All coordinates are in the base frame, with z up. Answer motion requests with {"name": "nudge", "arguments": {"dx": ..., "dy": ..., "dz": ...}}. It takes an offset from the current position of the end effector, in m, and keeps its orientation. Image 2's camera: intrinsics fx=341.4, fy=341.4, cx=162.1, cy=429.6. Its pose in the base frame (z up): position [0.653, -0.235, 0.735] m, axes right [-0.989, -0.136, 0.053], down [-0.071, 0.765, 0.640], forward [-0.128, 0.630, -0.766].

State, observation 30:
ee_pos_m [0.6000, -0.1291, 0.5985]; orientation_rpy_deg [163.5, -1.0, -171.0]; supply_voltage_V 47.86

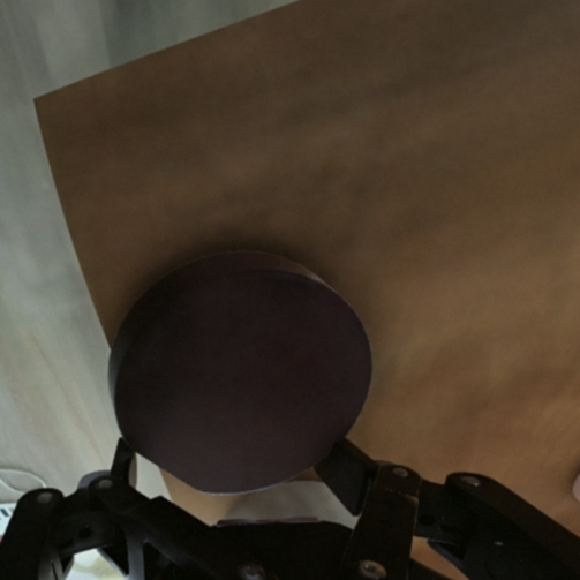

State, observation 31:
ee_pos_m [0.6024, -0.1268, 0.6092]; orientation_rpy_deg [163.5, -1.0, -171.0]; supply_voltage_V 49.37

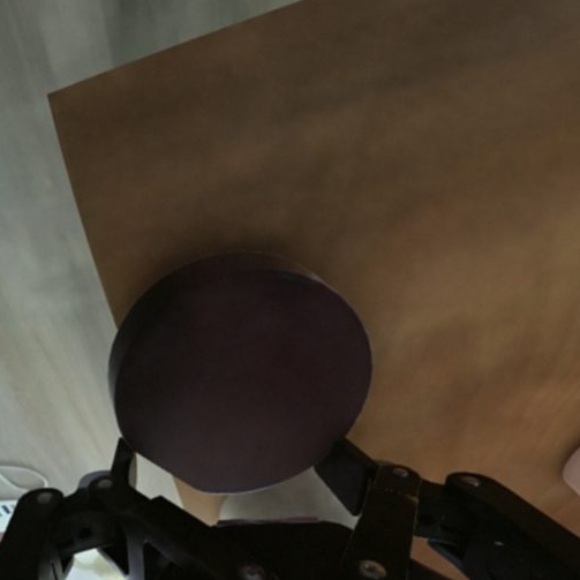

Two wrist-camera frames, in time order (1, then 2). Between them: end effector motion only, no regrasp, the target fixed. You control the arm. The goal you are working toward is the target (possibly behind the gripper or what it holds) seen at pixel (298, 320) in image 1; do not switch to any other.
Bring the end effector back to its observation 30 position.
{"name": "nudge", "arguments": {"dx": -0.0024, "dy": -0.0023, "dz": -0.0107}}
